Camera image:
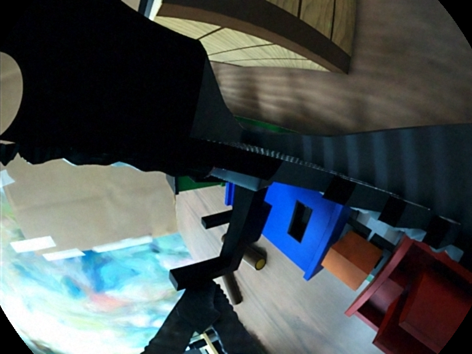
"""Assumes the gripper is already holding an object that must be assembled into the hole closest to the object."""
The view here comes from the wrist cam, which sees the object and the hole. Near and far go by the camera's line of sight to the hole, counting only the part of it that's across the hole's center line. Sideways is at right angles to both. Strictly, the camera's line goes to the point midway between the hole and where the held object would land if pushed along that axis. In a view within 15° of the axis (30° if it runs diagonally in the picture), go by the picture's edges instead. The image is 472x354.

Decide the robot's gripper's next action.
Tilt the object's rear end 3° toward the bottom of the picture and 14° further from the camera, pivoting on its leading end. Move the object 9.0 mm toward the bottom of the picture. Then slide it straight in.
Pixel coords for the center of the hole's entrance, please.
(299, 222)
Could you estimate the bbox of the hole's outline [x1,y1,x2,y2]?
[288, 201, 311, 241]
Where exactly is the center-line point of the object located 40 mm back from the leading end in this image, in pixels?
(186, 234)
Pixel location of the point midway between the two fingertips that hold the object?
(217, 232)
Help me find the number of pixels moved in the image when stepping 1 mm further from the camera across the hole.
1.3
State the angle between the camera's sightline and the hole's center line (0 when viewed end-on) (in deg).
44°
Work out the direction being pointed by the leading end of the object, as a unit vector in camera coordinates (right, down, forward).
[0.73, 0.02, 0.68]
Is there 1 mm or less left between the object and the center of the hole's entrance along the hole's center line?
No
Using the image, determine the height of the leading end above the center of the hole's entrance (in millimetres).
23.7 mm
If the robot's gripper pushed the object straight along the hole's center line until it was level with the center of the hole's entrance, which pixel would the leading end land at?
(293, 207)
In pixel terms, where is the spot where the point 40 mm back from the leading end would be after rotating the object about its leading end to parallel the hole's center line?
(180, 243)
